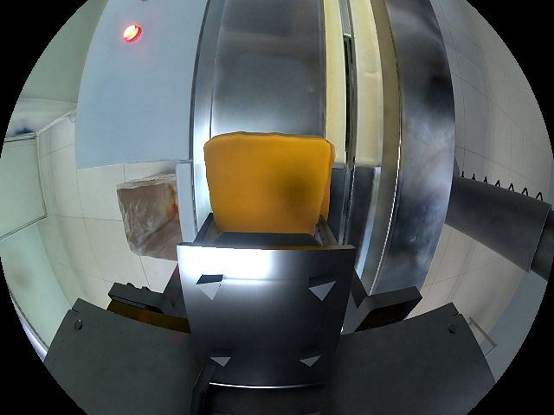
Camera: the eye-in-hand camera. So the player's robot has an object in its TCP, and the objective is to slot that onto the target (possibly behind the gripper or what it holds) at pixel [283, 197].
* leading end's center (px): [265, 195]
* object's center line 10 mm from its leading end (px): [265, 203]
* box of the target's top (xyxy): [233, 137, 335, 252]
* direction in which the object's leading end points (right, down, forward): [-0.04, -0.51, 0.86]
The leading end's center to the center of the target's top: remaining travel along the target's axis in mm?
Unclear when looking along the axis: probably 11 to 26 mm. A look from the side would settle it.
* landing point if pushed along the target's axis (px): [266, 189]
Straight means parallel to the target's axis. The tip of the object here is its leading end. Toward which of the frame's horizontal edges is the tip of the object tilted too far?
Toward the top edge
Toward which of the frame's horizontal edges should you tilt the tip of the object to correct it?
Toward the bottom edge
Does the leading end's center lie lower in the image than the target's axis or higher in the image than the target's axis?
higher
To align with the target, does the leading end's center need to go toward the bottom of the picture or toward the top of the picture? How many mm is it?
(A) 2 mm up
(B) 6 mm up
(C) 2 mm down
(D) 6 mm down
D
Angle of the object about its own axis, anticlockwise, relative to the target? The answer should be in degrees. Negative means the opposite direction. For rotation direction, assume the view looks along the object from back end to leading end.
1
